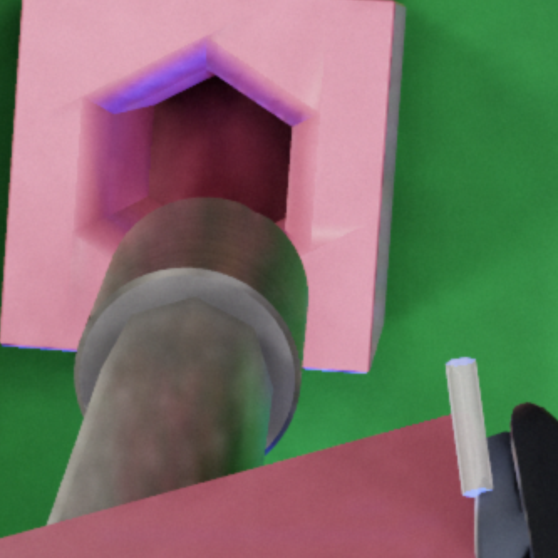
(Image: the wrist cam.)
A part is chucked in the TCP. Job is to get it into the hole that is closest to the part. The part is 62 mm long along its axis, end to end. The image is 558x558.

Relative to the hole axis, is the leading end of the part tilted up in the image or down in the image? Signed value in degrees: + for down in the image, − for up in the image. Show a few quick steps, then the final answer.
Leading end at [207, 293]
30 mm back along its center line: [157, 504]
If it were straight, that would be at [126, 374]
The difference has a component of 132.7 px down in the image
At about 23.19 px/mm, that's 132.7 / 23.19 = 5.7 mm
Its rear end leans asin(5.7 / 30) = 11° that way, so its leading end points up in the image
=> -11
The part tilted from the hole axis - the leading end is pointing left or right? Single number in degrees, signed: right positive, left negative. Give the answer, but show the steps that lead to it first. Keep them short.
Leading end at [207, 293]
30 mm back along its center line: [157, 504]
If it were straight, that would be at [126, 374]
The difference has a component of 28.9 px right
At about 23.11 px/mm, that's 28.9 / 23.11 = 1.3 mm
Its rear end leans asin(1.3 / 30) = 2° that way, so its leading end points left
=> -2
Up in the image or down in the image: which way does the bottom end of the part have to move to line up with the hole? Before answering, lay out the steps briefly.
Leading end at [207, 293], hole at [196, 174]
Gap along the axis ≈ 30.3 mm
Pushed straight in, it lands at [257, 243]
Its miss has a component of 69.0 px down in the image
Scale that way ≈ 14.41 px/mm
Offset = 69.0 / 14.41 = 4.8 mm
=> Up
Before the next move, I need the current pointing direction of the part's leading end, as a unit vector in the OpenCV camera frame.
[0.00, -0.20, 0.98]
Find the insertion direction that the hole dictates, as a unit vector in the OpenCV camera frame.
[0.05, -0.01, 1.00]
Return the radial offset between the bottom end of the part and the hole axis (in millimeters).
6.4
